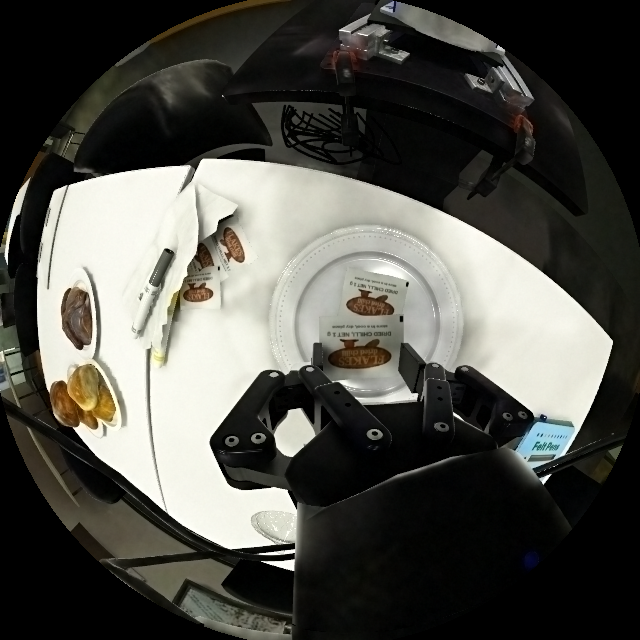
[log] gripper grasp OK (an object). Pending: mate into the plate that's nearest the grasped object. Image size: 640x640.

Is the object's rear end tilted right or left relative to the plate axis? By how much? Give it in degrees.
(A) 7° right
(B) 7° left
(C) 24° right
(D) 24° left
A
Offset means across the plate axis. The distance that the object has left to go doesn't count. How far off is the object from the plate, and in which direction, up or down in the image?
7.7 mm down
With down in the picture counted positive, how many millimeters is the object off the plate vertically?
7.7 mm
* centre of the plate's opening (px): [370, 328]
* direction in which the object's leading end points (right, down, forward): [-0.01, -0.05, 1.00]
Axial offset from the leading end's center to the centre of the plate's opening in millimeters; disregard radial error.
Unclear when looking along the axis: about 35 to 57 mm. A look from the side would help.
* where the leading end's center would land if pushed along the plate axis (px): [359, 337]
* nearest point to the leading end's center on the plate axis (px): [376, 337]
